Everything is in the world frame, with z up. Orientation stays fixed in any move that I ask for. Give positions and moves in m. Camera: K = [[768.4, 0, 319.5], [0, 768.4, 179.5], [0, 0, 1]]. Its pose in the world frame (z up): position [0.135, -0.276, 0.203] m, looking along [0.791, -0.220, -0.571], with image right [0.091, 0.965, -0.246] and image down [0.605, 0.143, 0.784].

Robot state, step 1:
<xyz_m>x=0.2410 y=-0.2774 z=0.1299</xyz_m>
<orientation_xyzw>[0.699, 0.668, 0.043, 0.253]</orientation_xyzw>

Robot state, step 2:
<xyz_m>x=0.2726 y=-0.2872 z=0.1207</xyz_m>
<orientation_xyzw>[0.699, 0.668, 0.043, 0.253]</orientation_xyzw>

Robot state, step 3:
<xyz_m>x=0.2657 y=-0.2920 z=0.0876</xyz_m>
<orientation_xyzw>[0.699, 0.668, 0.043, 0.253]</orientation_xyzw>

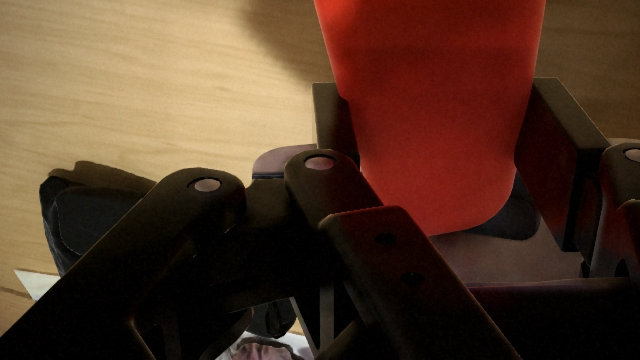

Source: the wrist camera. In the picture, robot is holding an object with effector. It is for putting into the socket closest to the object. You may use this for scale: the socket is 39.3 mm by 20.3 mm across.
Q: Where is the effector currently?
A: x=0.2657 y=-0.2920 z=0.0876

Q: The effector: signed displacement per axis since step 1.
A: x=0.0247 y=-0.0146 z=-0.0423

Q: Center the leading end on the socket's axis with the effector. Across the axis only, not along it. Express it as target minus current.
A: x=-0.0012 y=0.0069 z=-0.0057
